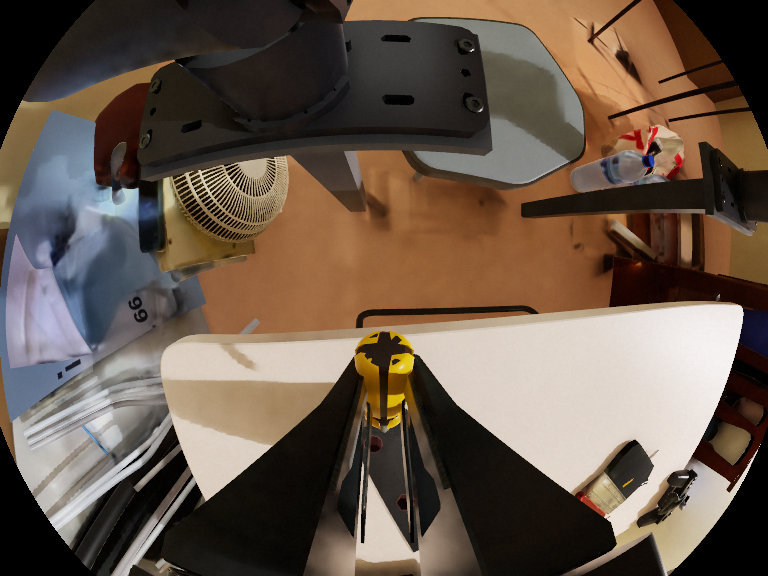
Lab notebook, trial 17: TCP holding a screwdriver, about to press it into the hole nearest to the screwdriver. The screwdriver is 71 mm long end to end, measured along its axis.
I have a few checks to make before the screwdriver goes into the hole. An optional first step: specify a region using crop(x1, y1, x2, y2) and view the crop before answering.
crop(340, 360, 440, 460)
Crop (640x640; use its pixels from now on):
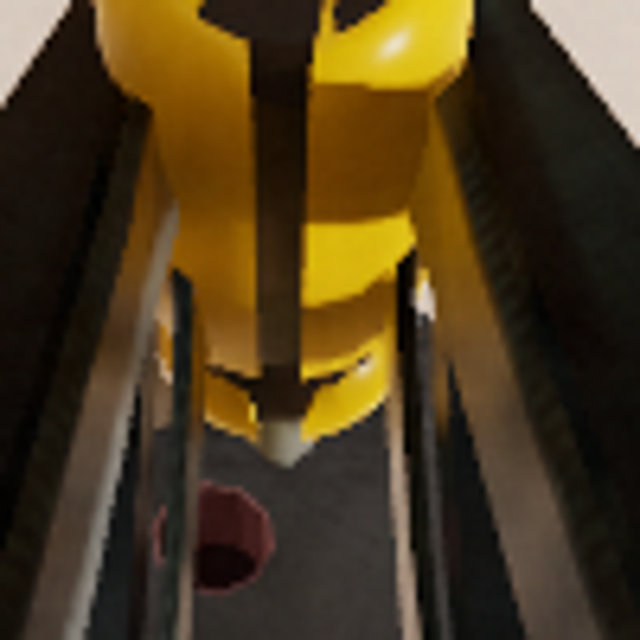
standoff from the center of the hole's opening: 7.4 mm
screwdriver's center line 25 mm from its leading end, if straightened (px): (283, 317)
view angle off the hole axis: 17.4 degrees
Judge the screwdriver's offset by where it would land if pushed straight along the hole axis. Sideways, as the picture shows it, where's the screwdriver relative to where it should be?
Too far right
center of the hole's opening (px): (212, 538)
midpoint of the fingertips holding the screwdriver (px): (281, 62)
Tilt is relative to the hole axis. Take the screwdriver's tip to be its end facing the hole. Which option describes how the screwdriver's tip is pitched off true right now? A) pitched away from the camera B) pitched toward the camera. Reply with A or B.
A
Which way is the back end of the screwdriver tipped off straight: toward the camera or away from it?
The back end is tipped toward the camera.
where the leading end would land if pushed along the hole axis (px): (282, 476)
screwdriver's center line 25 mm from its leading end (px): (280, 328)
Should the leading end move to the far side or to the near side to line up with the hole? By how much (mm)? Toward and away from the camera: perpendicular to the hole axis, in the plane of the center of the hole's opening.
5.2 mm to the near side
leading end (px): (282, 445)
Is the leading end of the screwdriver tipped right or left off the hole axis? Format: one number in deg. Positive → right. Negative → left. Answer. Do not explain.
0.5
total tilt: 2.0 degrees
